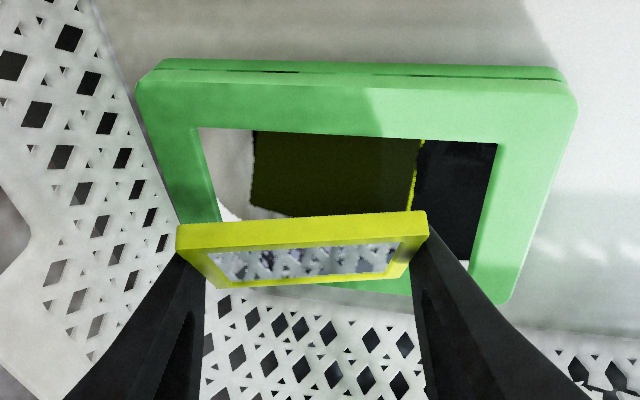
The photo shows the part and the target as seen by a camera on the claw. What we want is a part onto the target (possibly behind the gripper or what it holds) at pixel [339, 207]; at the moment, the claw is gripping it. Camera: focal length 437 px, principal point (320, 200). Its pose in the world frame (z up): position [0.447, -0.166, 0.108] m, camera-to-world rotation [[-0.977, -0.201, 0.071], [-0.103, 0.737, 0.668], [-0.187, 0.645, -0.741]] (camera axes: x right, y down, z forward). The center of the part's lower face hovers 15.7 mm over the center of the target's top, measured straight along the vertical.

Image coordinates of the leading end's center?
(305, 244)

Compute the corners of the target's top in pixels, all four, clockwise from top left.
(125, 78), (589, 93), (509, 309), (196, 273)

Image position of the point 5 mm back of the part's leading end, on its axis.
(305, 263)

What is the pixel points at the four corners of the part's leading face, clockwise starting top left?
(174, 223), (426, 209), (397, 259), (217, 269)

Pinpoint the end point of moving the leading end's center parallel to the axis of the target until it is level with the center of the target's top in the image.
(316, 204)

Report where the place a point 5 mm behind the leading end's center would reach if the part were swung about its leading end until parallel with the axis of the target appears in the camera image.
(300, 258)

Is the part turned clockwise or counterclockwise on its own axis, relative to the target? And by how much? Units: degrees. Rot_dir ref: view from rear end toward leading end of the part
Clockwise, 5 degrees

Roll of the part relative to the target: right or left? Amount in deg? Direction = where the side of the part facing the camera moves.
Right, 5 degrees

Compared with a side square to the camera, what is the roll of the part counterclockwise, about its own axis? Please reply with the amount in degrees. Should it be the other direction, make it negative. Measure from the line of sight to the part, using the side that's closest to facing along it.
1

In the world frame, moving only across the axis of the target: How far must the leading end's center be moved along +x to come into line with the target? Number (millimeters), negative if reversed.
-6.6

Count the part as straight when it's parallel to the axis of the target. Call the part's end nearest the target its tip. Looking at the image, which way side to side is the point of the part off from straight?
Left

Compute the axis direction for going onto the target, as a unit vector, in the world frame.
[0.00, 0.00, -1.00]

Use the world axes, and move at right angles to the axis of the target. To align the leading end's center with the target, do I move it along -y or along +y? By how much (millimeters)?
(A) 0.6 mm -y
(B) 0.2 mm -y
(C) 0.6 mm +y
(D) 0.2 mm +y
A

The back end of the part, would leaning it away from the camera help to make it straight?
No

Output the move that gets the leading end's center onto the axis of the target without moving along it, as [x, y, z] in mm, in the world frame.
[-6.6, -0.6, 0.0]

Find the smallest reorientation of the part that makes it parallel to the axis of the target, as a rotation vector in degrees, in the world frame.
[25, 16, 0]
